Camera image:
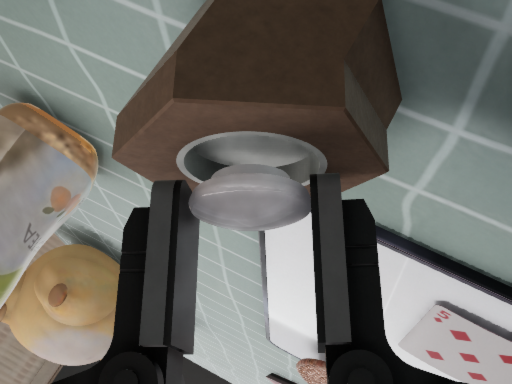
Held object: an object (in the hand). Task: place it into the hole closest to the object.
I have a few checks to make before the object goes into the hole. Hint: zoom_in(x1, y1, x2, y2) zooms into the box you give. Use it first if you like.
zoom_in(100, 20, 370, 290)
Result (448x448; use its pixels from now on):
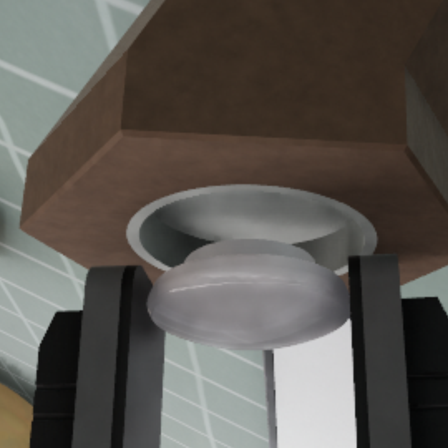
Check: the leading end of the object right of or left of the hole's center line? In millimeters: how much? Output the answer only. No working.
0.2 mm left
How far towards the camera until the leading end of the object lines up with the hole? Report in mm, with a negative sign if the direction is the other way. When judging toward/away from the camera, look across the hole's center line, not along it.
-2.0
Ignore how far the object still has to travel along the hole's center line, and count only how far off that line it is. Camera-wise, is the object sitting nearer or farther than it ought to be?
nearer
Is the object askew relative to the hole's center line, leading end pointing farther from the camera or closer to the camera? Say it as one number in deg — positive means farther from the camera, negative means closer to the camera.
0
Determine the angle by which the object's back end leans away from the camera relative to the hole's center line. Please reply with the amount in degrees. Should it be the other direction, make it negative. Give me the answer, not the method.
0
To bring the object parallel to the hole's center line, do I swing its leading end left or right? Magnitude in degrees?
2 deg right
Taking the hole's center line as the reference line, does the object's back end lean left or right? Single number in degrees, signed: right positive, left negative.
2
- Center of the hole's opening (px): (251, 242)
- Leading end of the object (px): (249, 265)
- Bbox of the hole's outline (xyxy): [139, 191, 364, 283]
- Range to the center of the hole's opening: 14.2 cm
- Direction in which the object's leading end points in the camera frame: [0.00, -0.93, 0.37]
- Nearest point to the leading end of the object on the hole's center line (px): (251, 270)
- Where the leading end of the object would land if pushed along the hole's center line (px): (250, 237)
